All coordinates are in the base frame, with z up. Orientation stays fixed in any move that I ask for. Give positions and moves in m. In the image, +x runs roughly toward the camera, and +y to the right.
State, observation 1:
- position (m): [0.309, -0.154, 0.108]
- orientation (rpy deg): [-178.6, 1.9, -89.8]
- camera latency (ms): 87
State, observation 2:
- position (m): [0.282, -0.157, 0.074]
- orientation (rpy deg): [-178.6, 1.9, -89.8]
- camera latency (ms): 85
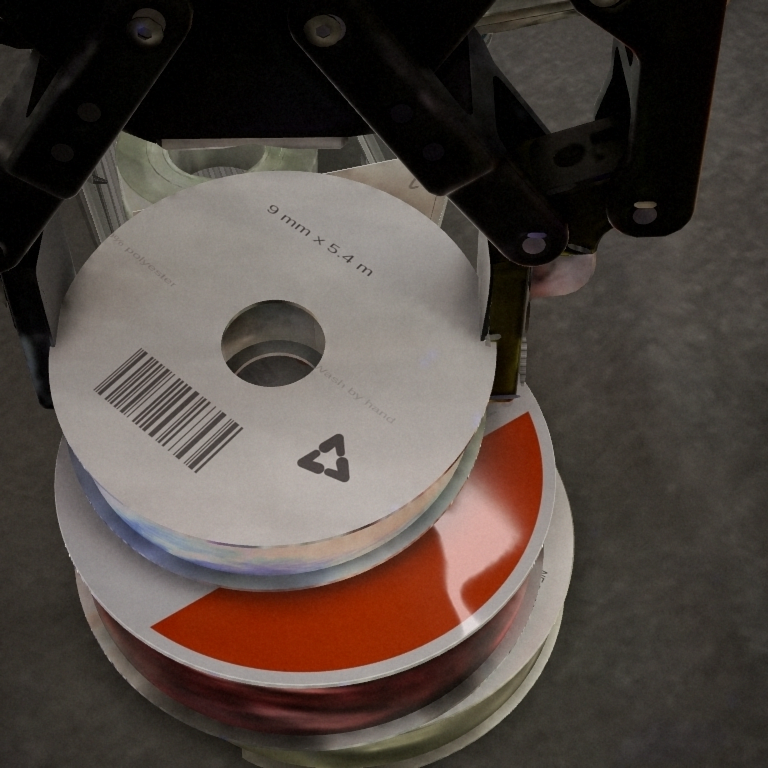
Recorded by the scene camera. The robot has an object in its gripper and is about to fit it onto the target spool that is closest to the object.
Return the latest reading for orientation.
[-178.6, 1.9, -89.8]
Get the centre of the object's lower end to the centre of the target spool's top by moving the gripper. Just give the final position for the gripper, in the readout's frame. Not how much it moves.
[0.290, -0.151, 0.065]
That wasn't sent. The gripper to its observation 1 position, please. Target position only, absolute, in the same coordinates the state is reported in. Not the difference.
[0.309, -0.154, 0.108]
